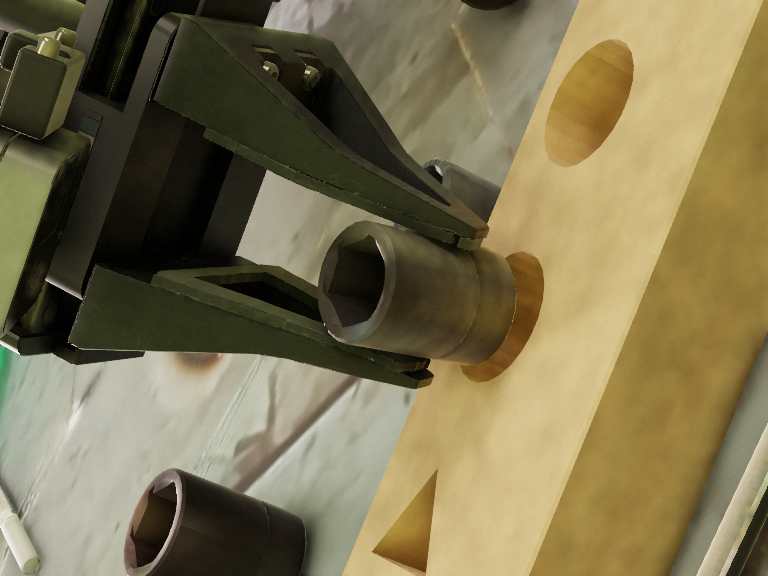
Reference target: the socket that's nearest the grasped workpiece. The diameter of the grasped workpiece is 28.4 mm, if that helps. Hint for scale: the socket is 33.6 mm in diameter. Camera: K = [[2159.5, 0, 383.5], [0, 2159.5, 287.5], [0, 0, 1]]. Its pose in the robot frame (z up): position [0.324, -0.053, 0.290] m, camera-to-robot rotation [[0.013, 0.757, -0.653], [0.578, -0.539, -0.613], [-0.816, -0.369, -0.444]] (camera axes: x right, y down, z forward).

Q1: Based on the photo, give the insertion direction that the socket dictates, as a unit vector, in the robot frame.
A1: [0.00, 0.00, -1.00]
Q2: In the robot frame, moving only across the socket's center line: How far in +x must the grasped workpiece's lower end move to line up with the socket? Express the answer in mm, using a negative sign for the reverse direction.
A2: 0
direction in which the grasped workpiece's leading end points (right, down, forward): [0.77, 0.16, 0.61]
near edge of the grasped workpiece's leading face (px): x=516, y=321
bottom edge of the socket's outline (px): x=470, y=380
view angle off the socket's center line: 60 deg
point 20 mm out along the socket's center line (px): x=432, y=285
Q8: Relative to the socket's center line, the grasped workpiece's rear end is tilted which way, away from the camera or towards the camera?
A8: towards
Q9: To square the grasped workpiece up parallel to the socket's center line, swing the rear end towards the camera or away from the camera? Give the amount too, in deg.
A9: away, 12 deg
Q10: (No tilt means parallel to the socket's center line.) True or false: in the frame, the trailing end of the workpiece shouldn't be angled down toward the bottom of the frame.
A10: True
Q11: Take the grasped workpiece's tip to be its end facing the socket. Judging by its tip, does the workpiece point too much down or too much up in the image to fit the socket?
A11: up
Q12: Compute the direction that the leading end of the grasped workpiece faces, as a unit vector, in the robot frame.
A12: [-0.27, -0.01, -0.96]
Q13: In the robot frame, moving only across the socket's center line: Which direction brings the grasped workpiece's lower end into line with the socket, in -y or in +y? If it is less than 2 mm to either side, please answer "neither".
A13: neither
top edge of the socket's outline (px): x=529, y=252
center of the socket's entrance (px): x=500, y=316
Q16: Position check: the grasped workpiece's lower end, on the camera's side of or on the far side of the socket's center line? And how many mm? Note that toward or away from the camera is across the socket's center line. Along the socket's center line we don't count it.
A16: 0 mm
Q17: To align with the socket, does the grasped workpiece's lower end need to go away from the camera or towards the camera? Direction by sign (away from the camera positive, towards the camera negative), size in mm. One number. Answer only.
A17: 0
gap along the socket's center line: 6 mm
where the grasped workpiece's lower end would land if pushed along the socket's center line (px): x=499, y=316
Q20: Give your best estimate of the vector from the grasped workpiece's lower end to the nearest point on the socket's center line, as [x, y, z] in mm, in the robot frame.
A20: [0.2, 0.2, 0.0]
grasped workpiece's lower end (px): x=478, y=306
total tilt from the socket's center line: 16 deg
